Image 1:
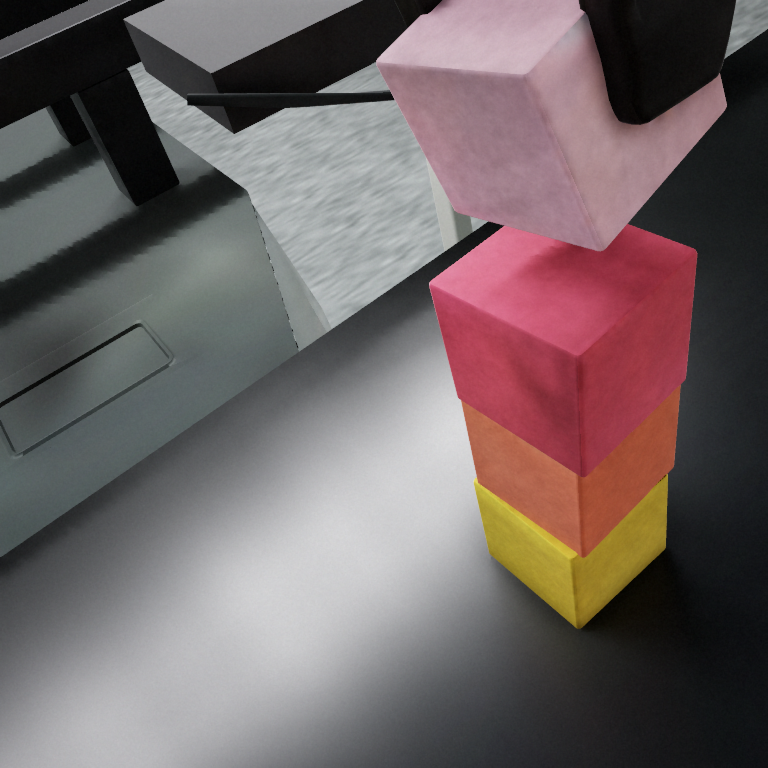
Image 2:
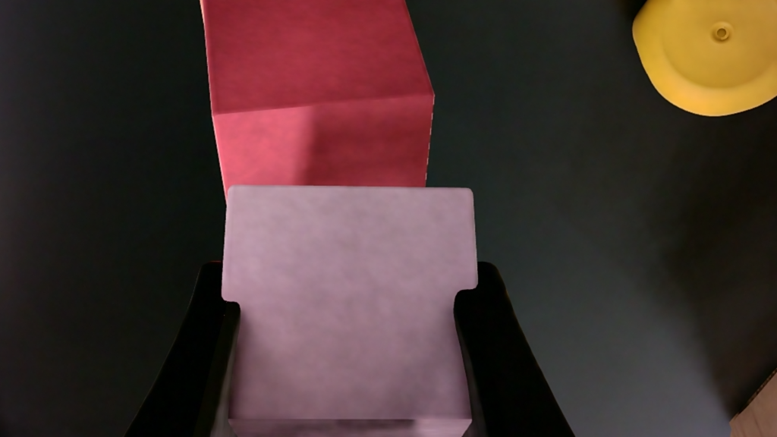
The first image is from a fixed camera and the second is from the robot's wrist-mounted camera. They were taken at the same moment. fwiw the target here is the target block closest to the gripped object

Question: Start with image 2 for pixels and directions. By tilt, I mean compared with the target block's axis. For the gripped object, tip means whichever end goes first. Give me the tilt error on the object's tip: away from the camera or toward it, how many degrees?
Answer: Toward the camera, 13°
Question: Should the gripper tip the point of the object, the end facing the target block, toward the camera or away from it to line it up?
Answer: Away from it
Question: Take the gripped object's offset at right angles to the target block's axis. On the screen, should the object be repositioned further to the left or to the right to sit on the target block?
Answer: It should be repositioned further to the left.
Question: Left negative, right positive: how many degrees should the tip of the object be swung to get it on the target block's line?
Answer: -10°
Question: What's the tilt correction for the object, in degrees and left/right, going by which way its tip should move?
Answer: 10° left
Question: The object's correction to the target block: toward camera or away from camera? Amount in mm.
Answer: Away from camera, 6.9 mm.
